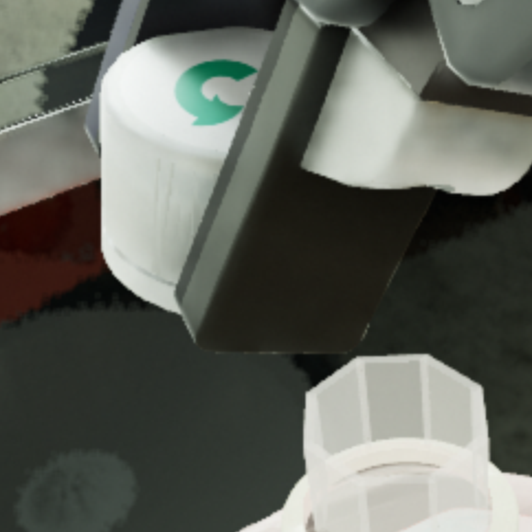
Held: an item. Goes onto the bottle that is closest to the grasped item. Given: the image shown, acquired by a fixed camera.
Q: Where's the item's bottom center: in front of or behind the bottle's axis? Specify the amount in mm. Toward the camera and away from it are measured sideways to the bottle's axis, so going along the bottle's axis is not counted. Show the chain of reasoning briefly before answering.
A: Bottom at [232, 243], bottle at [393, 415]
Gap along the axis ≈ 26.0 mm
Pushed straight on, it lands at [257, 396]
Its miss has a component of 34.6 px away from the viewer
Scale that way ≈ 5.22 px/mm
Offset = 34.6 / 5.22 = 6.6 mm
Answer: 6.6 mm behind
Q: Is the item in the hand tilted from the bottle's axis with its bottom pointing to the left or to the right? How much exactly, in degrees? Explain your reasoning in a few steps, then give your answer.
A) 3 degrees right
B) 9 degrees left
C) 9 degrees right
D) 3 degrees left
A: Bottom at [232, 243]
20 mm back along its center line: [237, 105]
If it were straight, that would be at [208, 100]
The difference has a component of 28.5 px to the right
At about 8.85 px/mm, that's 28.5 / 8.85 = 3.2 mm
Its tail end leans asin(3.2 / 20) = 9° that way, so its bottom points to the left
Answer: B
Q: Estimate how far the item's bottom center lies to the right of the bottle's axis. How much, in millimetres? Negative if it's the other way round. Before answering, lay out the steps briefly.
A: Bottom at [232, 243], bottle at [393, 415]
Gap along the axis ≈ 26.0 mm
Pushed straight on, it lands at [257, 396]
Its miss has a component of 132.7 px to the left
Scale that way ≈ 7.44 px/mm
Offset = 132.7 / 7.44 = 17.8 mm
Answer: -17.8
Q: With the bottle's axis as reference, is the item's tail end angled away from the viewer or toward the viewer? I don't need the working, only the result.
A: Toward
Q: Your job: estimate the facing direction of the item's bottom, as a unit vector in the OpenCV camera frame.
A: [-0.04, 0.77, 0.64]
